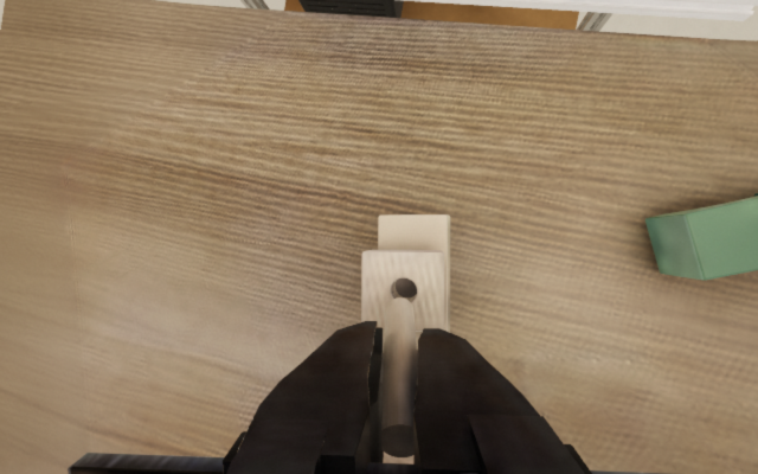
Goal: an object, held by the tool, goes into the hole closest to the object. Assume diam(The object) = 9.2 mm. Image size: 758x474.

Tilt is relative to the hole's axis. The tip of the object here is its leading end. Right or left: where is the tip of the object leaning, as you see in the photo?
left

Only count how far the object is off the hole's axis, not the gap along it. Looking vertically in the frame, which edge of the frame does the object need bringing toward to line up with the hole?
The top edge

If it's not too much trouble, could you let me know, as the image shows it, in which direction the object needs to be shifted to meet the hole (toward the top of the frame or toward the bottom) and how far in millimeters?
Toward the top of the frame, 4 mm

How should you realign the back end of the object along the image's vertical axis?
Tilt it up
